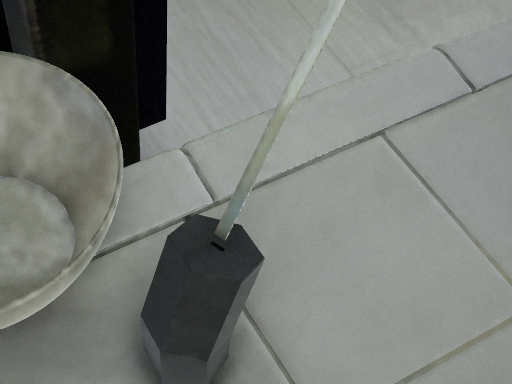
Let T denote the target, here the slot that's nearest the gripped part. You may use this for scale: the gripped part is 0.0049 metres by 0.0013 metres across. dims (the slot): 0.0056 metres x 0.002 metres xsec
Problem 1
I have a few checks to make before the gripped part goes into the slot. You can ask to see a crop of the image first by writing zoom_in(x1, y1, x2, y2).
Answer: zoom_in(150, 170, 250, 270)
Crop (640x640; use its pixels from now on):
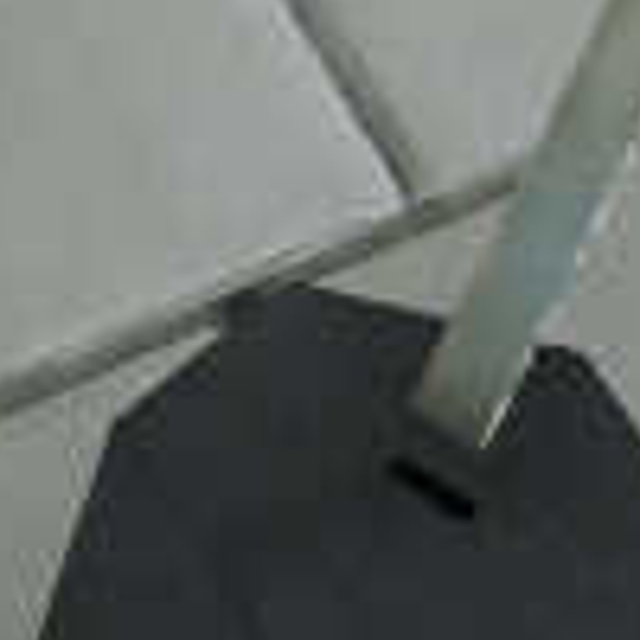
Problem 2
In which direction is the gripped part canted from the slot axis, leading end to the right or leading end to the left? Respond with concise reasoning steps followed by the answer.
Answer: Leading end at (449, 423)
20 mm back along its center line: (588, 144)
If it were straight, that would be at (557, 147)
The difference has a component of 27.4 px to the right
At about 18.81 px/mm, that's 27.4 / 18.81 = 1.5 mm
Its tail end leans asin(1.5 / 20) = 4° that way, so its leading end points to the left
Answer: left
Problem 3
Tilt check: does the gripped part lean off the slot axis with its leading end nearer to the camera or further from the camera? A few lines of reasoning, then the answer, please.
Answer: Leading end at (449, 423)
20 mm back along its center line: (588, 144)
If it were straight, that would be at (557, 147)
The difference has a component of 16.2 px further from the camera
At about 10.74 px/mm, that's 16.2 / 10.74 = 1.5 mm
Its tail end leans asin(1.5 / 20) = 4° that way, so its leading end points nearer to the camera
Answer: nearer
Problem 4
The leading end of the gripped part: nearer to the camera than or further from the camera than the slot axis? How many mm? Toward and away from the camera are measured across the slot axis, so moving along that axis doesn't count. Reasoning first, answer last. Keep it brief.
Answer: Leading end at (449, 423), slot at (431, 488)
Gap along the axis ≈ 3.3 mm
Pushed straight in, it lands at (431, 467)
Its miss has a component of 20.2 px further from the camera
Scale that way ≈ 11.35 px/mm
Offset = 20.2 / 11.35 = 1.8 mm
Answer: 1.8 mm further
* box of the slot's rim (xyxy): [380, 454, 481, 523]
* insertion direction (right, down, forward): [-0.31, 0.76, 0.56]
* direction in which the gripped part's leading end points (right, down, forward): [-0.39, 0.77, 0.50]
